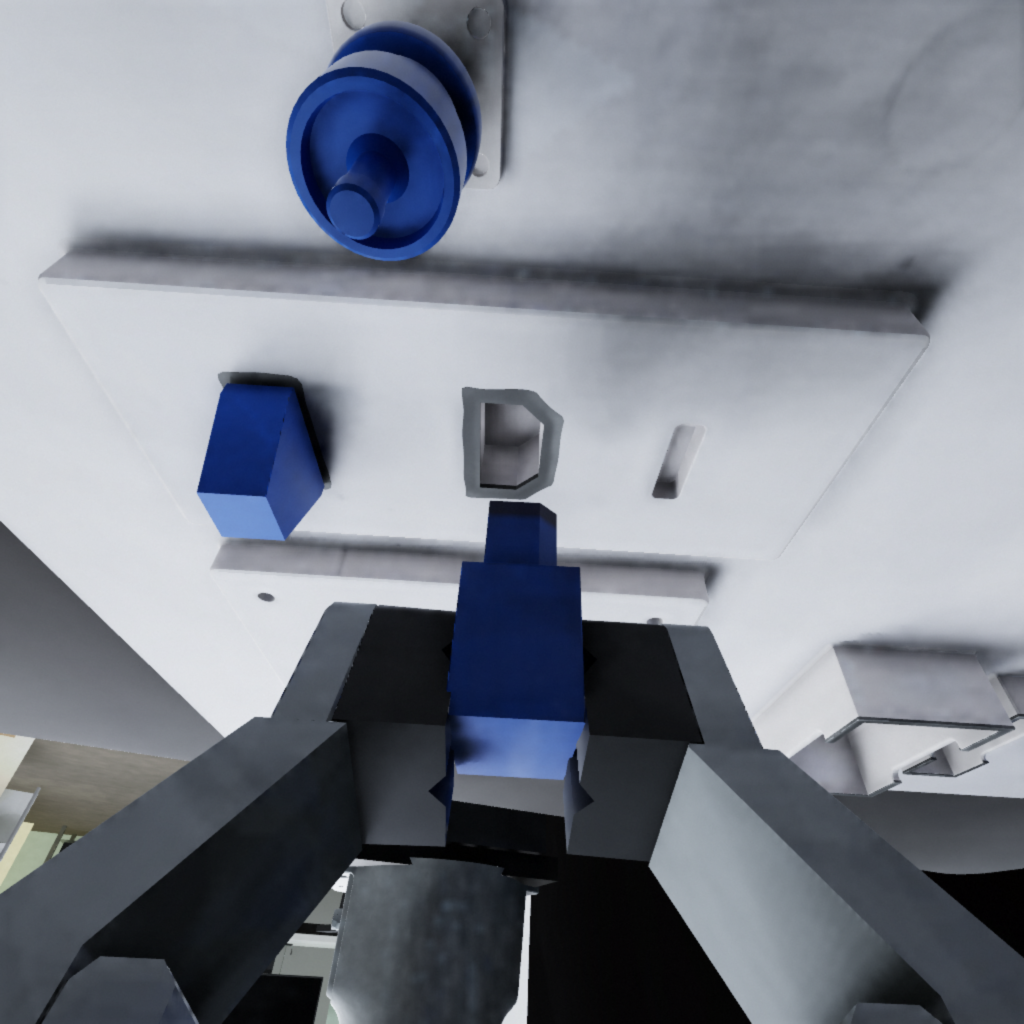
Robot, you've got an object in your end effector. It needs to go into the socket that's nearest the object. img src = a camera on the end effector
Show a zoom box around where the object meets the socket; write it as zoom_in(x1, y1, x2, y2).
zoom_in(230, 350, 780, 900)
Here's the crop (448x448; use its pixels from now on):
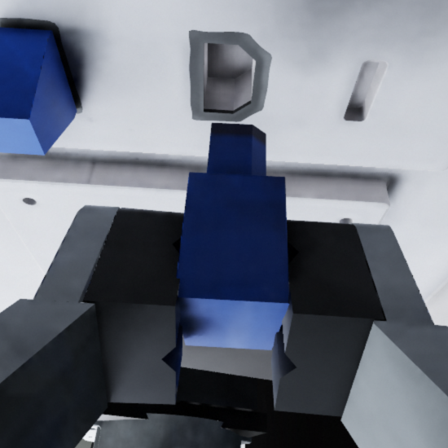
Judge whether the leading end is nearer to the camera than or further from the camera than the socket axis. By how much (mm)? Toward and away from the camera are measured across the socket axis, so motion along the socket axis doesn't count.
nearer, 4 mm
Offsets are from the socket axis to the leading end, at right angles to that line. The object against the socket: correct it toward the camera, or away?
away
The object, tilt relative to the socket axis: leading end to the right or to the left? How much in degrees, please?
0 deg
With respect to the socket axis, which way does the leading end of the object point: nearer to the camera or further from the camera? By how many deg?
nearer, 2 deg
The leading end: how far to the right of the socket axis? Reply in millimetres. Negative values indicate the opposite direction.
2
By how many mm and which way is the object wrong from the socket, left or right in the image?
2 mm right
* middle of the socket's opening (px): (228, 82)
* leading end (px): (237, 156)
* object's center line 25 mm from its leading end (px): (230, 319)
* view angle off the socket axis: 43 deg
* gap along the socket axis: 22 mm
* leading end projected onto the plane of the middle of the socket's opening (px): (241, 67)
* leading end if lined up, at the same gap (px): (222, 170)
